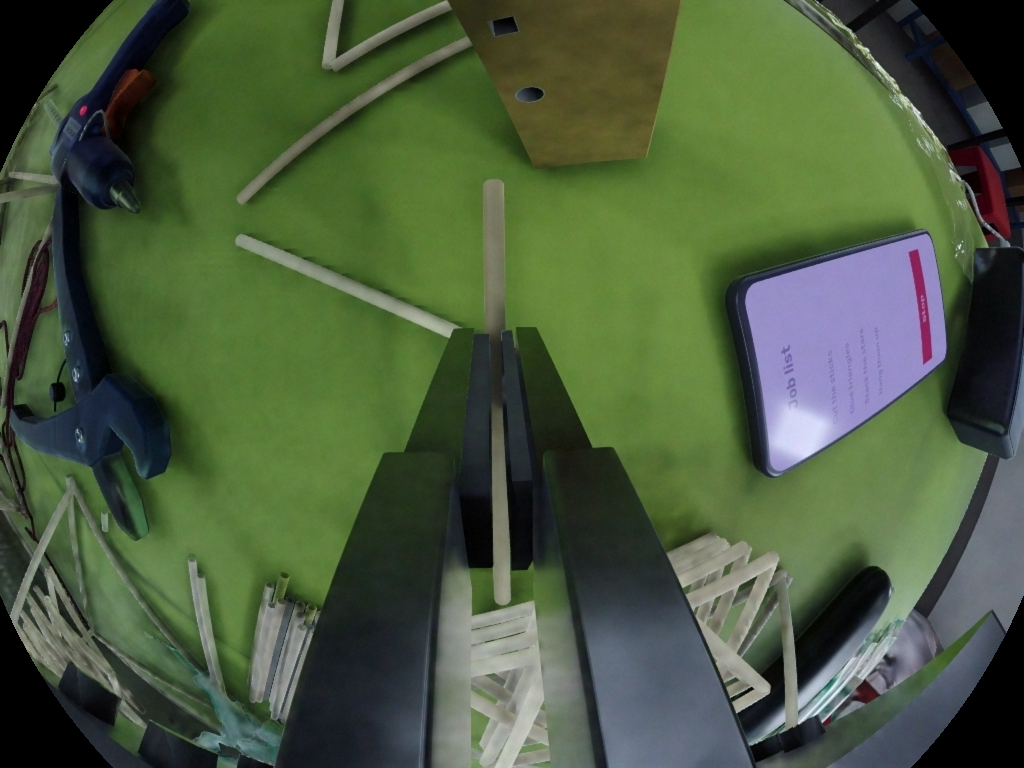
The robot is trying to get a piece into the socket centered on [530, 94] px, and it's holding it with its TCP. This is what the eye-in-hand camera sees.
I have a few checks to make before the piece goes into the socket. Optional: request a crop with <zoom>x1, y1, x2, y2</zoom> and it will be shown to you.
<zoom>310, 0, 690, 380</zoom>
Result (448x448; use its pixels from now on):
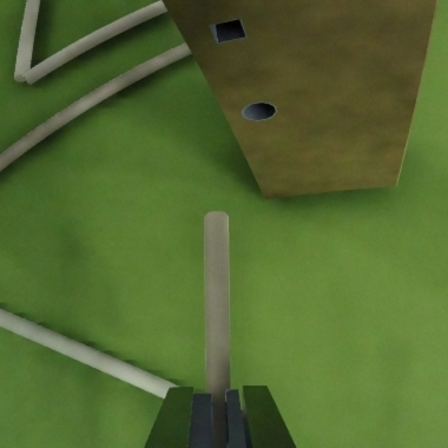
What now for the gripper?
Tilt the piece's back end 5° right and 3° closer to the camera, pivoting on its leading end. Shift the piece 10 mm right and 4 mm closer to the camera. Then push it straight in.
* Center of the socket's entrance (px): [259, 111]
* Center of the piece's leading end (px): [216, 214]
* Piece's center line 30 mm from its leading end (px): [218, 384]
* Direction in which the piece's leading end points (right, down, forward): [-0.01, -0.98, -0.19]
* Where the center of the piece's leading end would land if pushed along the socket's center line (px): [207, 128]
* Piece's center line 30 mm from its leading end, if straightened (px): [233, 383]
